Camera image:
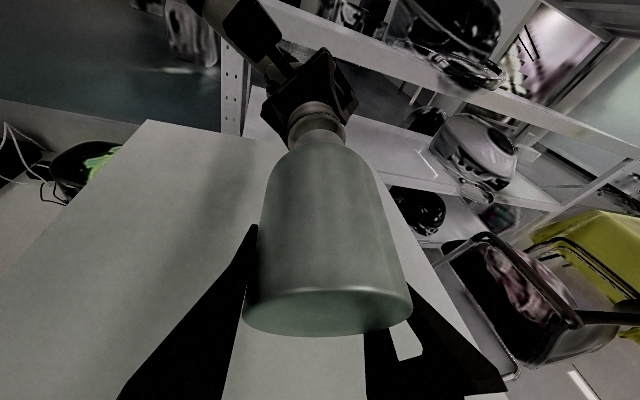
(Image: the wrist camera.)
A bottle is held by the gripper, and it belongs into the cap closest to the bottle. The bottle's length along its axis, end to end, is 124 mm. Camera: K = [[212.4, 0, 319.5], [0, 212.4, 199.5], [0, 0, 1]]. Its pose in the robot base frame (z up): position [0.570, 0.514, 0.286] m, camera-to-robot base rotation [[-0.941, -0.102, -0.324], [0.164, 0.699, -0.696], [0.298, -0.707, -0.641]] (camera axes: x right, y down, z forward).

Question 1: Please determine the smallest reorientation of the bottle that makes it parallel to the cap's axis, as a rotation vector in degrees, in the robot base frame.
[4, 0, 4]
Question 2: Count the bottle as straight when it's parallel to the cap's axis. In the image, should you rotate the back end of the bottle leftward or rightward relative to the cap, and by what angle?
Rightward, 5.8°
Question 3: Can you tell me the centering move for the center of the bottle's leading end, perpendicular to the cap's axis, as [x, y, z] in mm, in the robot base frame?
[-0.1, 0.0, -0.2]
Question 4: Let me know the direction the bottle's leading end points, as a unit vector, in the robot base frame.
[-0.12, -0.99, 0.08]
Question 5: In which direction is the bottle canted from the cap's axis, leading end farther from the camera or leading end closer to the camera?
closer
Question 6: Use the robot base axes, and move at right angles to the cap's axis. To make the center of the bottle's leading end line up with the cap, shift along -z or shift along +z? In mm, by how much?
-z, 0.2 mm
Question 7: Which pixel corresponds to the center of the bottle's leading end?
(319, 152)
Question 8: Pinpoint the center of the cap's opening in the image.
(317, 142)
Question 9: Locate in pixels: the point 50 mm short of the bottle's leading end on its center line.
(321, 196)
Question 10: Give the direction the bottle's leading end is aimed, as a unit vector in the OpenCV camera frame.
[-0.03, -0.74, 0.68]
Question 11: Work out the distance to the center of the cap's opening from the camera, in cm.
19.3 cm
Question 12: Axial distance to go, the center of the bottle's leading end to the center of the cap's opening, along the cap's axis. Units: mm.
16.3 mm
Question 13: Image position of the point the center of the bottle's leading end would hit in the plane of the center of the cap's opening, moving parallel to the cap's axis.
(317, 142)
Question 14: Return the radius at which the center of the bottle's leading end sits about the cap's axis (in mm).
0.2 mm
